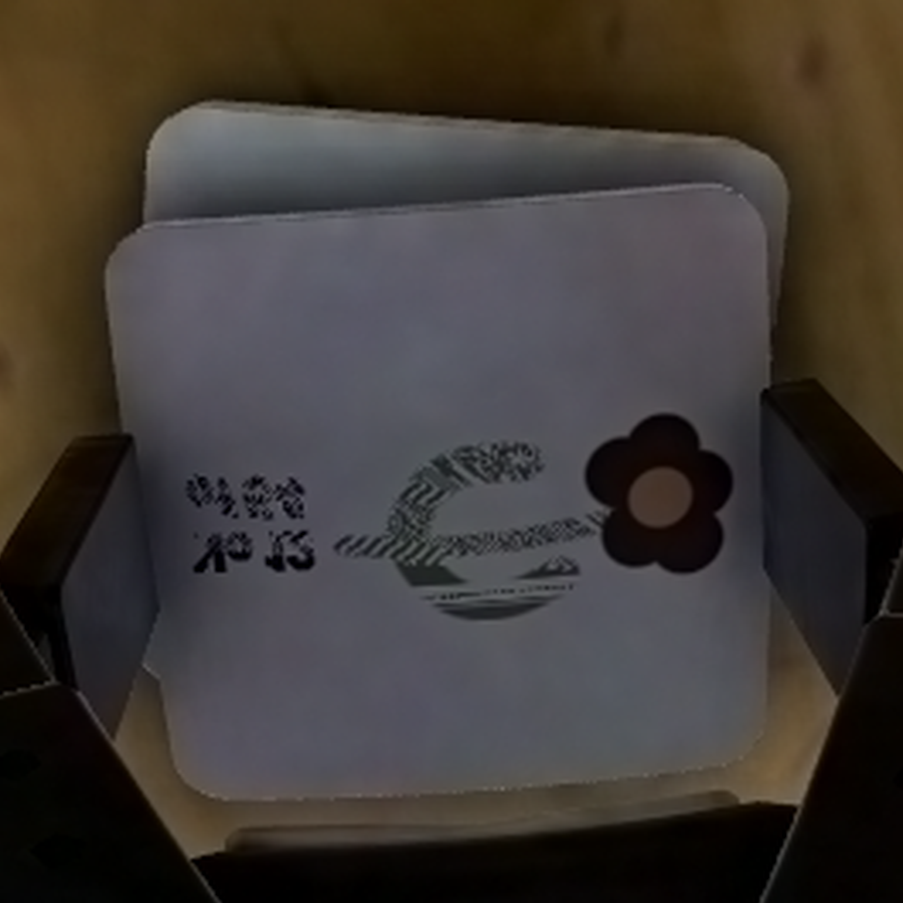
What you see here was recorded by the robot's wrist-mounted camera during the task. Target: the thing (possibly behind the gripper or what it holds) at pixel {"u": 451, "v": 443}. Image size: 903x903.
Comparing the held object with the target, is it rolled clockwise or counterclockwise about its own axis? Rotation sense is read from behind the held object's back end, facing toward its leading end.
Counterclockwise

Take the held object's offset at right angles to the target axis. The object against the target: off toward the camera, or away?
away

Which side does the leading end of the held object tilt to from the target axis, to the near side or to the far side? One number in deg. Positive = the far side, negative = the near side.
0

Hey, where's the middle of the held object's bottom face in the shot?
[453, 514]

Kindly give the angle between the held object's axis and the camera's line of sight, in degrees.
23

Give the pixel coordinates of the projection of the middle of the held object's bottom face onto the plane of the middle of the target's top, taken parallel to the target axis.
[453, 506]
